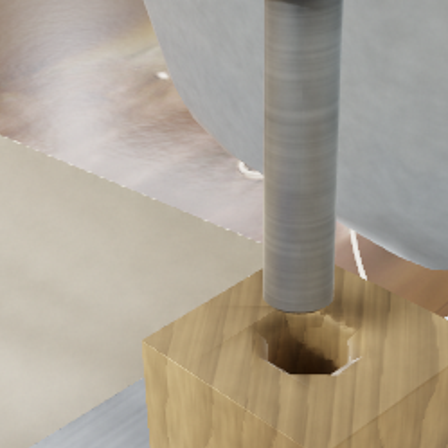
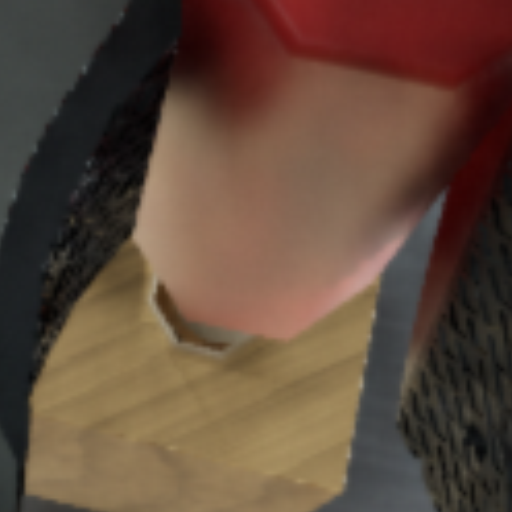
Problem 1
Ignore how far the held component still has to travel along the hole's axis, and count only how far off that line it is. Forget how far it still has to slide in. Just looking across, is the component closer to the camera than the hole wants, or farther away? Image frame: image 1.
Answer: farther away
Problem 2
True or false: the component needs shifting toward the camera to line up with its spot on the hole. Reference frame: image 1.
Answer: True
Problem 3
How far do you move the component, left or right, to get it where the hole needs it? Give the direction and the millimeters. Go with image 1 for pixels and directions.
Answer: 1 mm right
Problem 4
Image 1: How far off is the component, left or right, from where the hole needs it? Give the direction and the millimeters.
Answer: 1 mm left
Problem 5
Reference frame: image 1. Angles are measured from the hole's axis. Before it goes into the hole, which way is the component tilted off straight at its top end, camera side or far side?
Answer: Far side
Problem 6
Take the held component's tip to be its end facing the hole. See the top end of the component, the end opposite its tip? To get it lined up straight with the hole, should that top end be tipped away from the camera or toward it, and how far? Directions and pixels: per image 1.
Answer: Toward the camera, 10 degrees.
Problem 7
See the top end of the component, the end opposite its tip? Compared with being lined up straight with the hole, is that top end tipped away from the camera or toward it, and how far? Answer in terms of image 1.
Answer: Away from the camera, 10 degrees.
